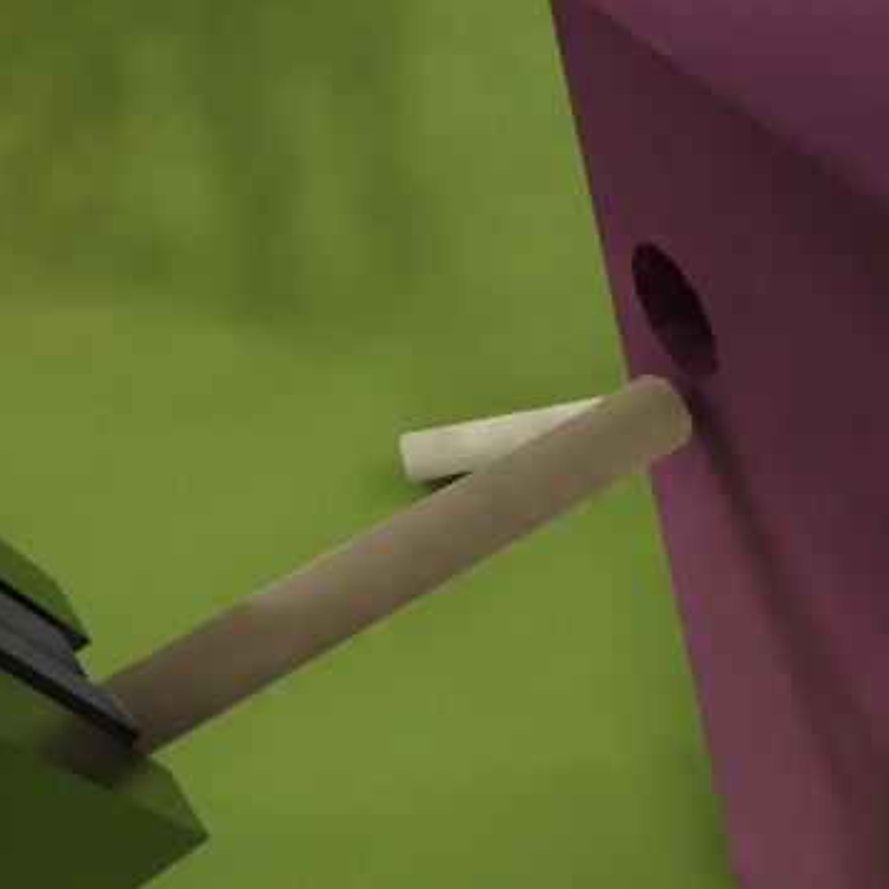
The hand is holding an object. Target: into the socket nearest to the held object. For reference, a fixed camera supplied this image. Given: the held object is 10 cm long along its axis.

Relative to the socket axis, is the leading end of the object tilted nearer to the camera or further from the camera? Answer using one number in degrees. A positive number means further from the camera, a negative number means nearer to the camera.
-4.5

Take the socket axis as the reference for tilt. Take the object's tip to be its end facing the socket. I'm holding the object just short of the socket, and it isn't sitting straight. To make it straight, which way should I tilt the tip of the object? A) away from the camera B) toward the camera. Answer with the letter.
A

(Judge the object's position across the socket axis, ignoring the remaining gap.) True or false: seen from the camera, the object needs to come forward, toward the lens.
True

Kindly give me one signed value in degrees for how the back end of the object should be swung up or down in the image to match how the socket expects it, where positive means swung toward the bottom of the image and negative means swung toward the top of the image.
-2.6°

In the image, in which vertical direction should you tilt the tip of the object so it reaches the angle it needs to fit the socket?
Down

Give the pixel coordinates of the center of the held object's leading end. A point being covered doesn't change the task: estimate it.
(675,403)

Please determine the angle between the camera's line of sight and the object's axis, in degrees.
75.2

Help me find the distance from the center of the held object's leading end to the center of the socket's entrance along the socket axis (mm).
1.2

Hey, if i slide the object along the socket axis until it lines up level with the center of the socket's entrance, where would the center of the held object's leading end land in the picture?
(694,393)
